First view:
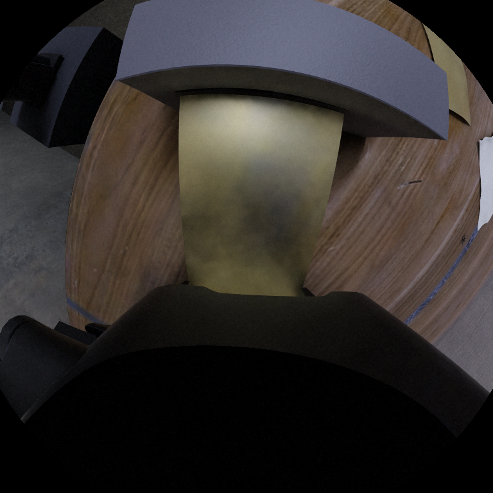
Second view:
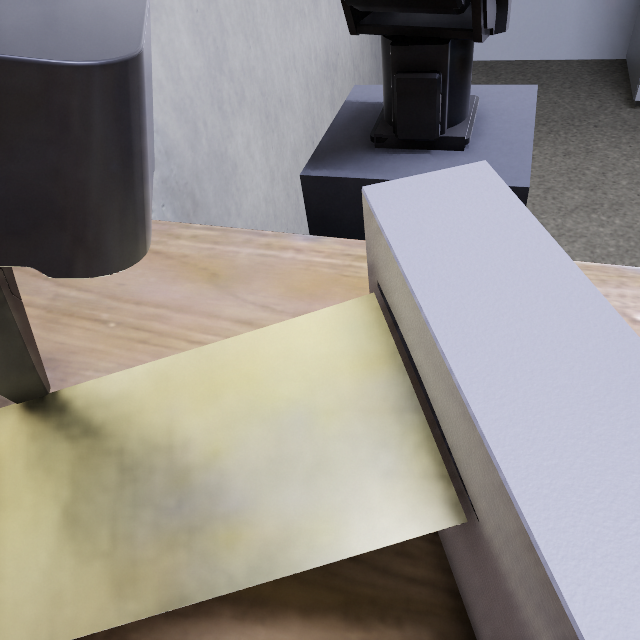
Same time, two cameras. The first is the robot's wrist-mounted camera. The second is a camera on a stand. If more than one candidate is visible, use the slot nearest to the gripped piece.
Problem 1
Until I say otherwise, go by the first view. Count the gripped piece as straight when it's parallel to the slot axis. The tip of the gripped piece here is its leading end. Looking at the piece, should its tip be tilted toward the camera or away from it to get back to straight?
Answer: away
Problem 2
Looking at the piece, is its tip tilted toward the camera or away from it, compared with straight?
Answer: toward
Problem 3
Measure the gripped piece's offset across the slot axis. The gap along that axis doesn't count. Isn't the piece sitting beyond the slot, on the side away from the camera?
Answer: Yes
